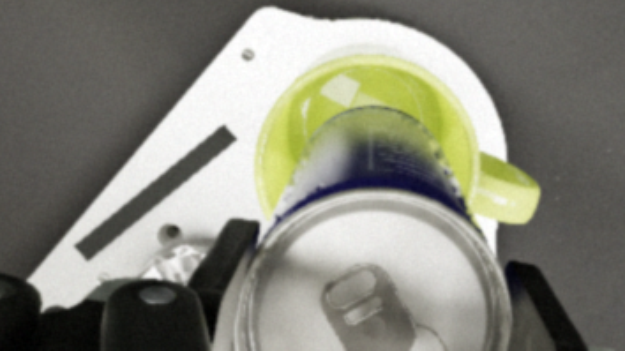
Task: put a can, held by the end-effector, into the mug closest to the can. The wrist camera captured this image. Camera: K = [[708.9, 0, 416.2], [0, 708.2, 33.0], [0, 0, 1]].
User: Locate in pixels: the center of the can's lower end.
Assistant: [372, 180]
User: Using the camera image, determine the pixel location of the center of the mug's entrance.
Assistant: [368, 168]
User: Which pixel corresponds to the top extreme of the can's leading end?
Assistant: [372, 105]
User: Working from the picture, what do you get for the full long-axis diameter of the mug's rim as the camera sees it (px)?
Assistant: 211
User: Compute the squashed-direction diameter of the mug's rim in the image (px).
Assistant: 204
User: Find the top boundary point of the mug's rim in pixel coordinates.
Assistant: [368, 63]
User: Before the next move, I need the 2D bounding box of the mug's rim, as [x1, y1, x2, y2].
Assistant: [262, 63, 472, 270]
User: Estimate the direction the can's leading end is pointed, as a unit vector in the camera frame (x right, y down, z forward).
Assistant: [-0.06, -0.04, 1.00]
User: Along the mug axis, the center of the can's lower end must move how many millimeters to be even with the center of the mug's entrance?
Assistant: Hard to tell from nearly end-on: roughly 17 to 46 mm. A side view would settle it.
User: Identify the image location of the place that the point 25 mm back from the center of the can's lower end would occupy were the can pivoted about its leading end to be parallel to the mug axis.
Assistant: [374, 202]
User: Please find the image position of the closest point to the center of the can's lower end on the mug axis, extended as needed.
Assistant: [370, 192]
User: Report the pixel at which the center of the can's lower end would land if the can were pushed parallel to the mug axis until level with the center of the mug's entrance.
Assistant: [370, 158]
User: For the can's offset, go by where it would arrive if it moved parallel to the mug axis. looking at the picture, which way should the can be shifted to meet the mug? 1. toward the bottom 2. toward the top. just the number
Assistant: 1
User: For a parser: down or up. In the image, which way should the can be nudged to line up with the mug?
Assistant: down
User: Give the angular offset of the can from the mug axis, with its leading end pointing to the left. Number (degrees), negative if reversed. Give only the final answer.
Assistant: -1
